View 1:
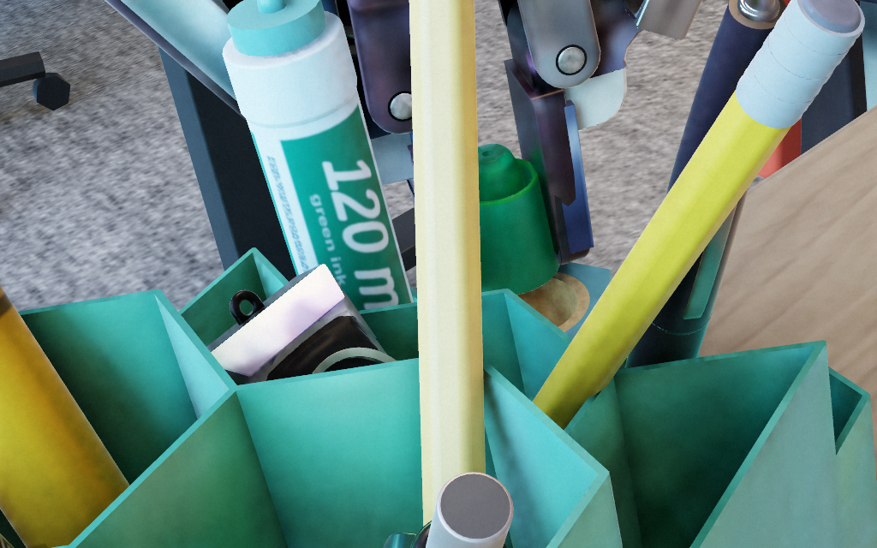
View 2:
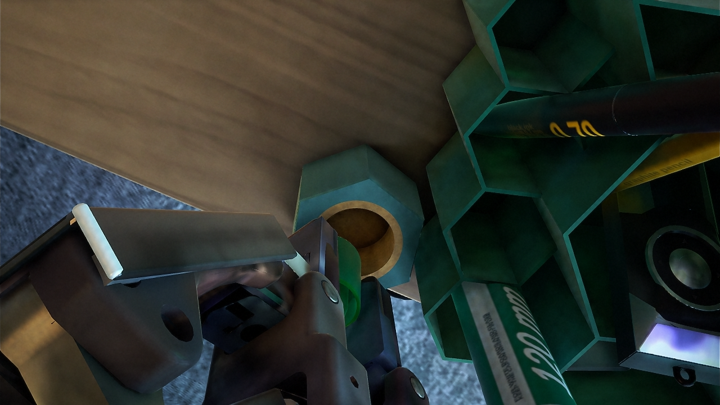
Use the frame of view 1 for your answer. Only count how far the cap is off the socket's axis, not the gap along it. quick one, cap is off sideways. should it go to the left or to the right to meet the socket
to the right

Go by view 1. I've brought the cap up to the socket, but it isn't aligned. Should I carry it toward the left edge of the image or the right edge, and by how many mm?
The right edge, 0.6 mm

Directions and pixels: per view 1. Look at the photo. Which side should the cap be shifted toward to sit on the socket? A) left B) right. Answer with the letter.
B

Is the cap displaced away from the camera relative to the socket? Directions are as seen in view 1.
Yes
